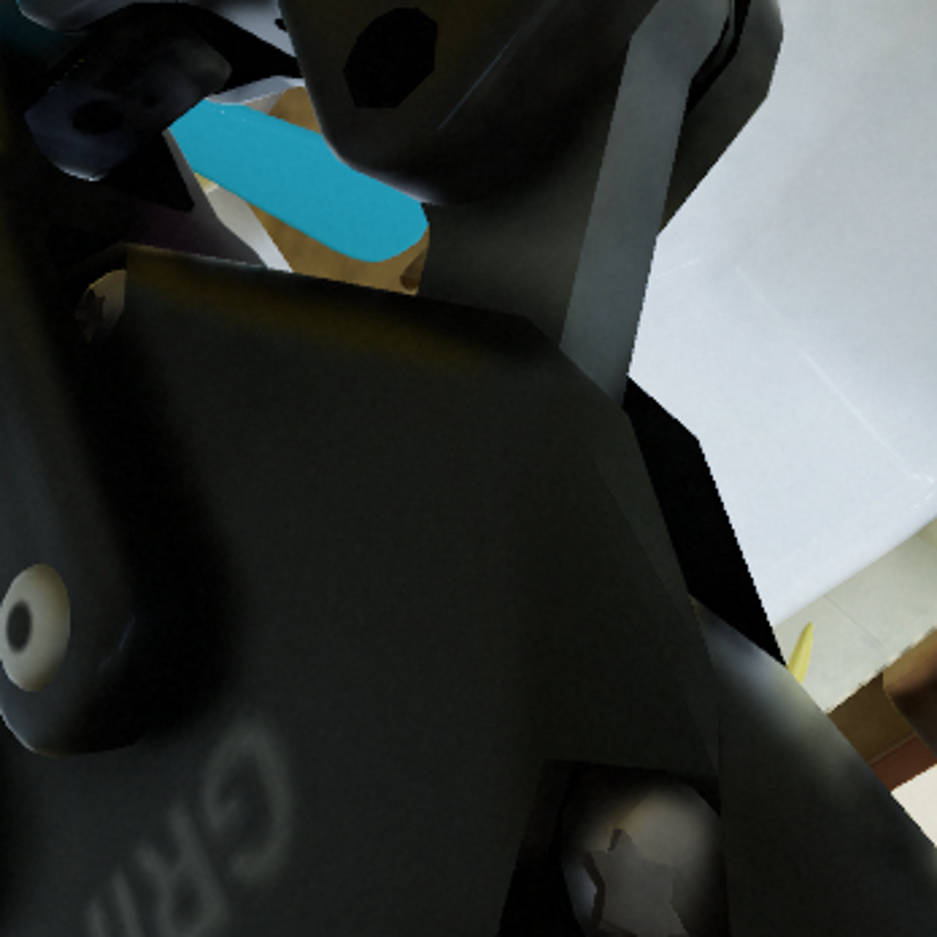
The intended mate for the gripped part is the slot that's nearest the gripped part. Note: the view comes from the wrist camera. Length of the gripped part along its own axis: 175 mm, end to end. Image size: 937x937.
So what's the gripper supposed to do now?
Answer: Swing the gripped part's back end 6° down in the image and 7° towards the camera, pivoting on its leading end. Shift the gripped part 3.2 mm down in the image and 5.4 mm away from the camera. Then push it straight in.
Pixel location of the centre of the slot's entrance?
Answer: x=436, y=252
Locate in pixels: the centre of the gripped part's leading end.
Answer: x=415, y=232
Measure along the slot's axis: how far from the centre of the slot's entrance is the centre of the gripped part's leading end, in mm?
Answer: 18.6 mm
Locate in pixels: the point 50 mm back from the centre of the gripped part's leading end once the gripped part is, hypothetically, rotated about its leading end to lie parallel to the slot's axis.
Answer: x=264, y=189
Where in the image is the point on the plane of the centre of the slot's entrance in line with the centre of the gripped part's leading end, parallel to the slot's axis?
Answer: x=459, y=245
